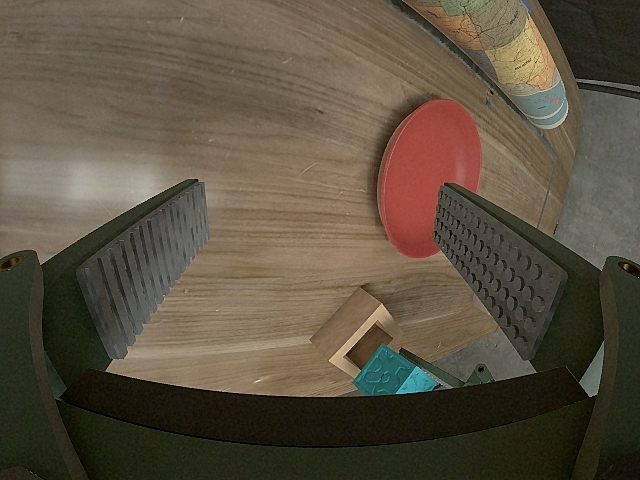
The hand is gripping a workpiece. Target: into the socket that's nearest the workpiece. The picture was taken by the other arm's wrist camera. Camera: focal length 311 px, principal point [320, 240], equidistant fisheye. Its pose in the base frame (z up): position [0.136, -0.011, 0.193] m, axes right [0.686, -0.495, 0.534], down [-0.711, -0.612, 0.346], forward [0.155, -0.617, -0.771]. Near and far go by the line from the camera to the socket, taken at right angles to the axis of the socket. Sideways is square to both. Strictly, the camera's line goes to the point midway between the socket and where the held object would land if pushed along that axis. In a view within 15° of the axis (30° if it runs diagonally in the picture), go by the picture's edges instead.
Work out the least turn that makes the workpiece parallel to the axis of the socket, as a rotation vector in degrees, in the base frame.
[12, -3, 0]

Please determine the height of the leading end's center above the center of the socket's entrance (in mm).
28 mm

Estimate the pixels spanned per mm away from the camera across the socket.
0.5

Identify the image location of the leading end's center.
[380, 371]

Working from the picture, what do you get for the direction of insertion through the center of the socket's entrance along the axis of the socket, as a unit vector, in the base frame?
[0.00, 0.00, -1.00]

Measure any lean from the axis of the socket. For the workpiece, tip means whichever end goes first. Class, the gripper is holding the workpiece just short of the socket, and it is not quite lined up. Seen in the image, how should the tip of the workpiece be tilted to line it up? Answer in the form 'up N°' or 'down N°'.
up 3°

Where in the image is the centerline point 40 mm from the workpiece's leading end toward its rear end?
[405, 390]

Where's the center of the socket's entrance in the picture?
[370, 347]

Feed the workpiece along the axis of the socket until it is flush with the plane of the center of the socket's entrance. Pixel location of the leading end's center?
[363, 356]

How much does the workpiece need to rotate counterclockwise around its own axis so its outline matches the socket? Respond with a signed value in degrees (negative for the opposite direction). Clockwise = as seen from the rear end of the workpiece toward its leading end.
-4

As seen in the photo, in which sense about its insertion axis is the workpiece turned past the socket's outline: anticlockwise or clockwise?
anticlockwise

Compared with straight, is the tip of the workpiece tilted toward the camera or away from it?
The tip is tilted 12° away from the camera.

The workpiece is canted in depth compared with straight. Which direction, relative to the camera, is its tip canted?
Away from the camera

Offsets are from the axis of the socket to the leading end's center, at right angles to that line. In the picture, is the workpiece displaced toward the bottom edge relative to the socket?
Yes

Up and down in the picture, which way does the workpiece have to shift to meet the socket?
Up

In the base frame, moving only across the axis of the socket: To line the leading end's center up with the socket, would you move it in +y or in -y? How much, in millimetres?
+y, 3 mm
